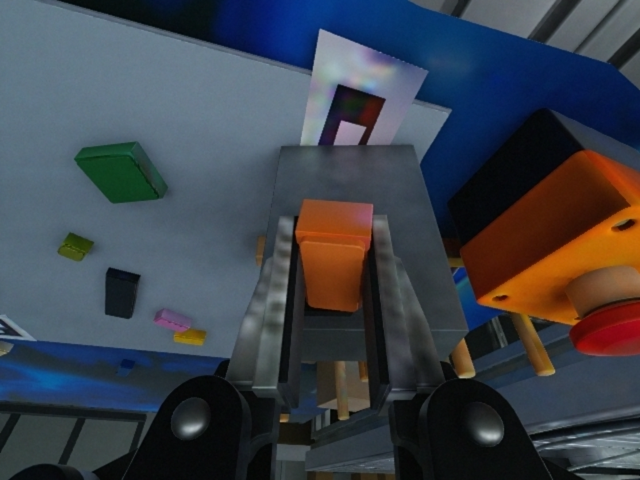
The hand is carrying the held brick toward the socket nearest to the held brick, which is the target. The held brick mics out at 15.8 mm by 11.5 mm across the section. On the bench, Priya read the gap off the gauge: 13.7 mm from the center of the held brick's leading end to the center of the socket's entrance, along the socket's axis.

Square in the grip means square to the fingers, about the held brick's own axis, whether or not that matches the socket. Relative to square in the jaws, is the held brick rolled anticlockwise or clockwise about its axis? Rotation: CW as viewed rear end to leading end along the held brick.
clockwise
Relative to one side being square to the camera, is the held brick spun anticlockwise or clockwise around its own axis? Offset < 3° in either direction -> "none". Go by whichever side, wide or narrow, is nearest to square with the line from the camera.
clockwise
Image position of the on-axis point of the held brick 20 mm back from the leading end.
(334, 253)
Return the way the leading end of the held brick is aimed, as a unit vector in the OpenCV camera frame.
[0.04, 0.63, 0.78]
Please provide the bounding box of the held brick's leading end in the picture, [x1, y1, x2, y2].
[307, 274, 363, 313]
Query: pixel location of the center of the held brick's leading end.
(334, 293)
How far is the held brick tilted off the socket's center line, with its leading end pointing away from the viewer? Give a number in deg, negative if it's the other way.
1
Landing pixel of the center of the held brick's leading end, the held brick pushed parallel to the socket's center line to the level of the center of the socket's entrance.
(334, 314)
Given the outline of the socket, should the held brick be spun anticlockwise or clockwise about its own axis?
anticlockwise
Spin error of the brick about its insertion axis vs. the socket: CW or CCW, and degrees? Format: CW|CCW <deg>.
CW 7
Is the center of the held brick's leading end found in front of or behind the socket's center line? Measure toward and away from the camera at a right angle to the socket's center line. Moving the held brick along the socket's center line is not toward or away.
in front
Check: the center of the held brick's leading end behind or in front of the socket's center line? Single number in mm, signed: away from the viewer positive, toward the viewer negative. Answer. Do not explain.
-9.7
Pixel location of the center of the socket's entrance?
(318, 289)
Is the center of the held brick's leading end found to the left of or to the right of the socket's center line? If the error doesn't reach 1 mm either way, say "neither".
right
